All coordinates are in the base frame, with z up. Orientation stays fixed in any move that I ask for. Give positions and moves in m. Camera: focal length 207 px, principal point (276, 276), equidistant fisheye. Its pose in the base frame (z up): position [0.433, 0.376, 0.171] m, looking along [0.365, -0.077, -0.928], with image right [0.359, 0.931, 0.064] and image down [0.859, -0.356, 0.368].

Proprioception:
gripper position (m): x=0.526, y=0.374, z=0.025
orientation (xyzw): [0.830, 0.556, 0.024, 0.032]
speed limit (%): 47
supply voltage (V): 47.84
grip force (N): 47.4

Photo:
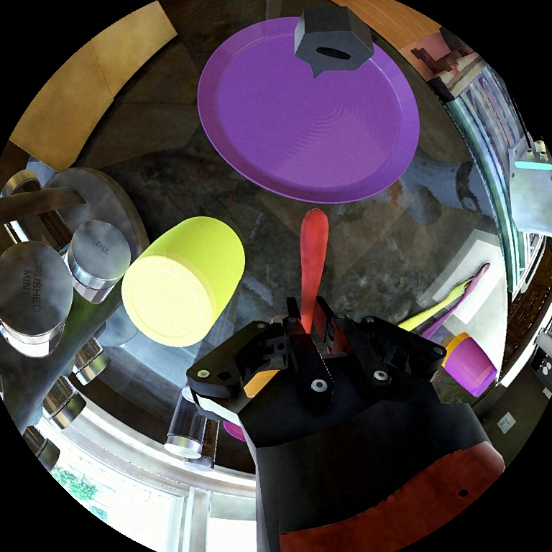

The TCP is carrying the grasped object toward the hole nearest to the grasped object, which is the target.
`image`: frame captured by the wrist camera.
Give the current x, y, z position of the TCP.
x=0.526, y=0.374, z=0.025

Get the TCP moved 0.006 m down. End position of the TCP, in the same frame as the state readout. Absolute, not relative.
x=0.526, y=0.374, z=0.019
